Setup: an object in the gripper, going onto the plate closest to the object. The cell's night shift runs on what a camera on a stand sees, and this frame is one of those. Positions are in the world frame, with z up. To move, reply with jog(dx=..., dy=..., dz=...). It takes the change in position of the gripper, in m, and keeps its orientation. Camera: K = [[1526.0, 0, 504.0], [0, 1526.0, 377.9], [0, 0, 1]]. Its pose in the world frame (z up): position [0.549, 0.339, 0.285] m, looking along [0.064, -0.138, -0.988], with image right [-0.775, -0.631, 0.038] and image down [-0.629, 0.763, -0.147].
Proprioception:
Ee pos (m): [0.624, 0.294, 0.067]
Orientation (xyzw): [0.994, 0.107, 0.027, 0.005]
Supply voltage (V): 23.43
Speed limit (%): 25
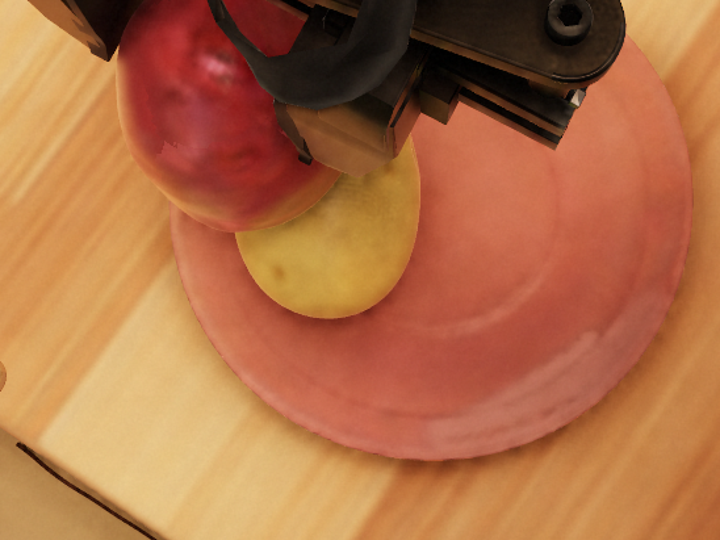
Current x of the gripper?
0.624 m
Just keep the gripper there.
jog(dx=0.000, dy=0.000, dz=0.000)
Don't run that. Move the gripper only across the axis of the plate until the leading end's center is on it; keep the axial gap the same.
jog(dx=-0.026, dy=-0.014, dz=0.000)
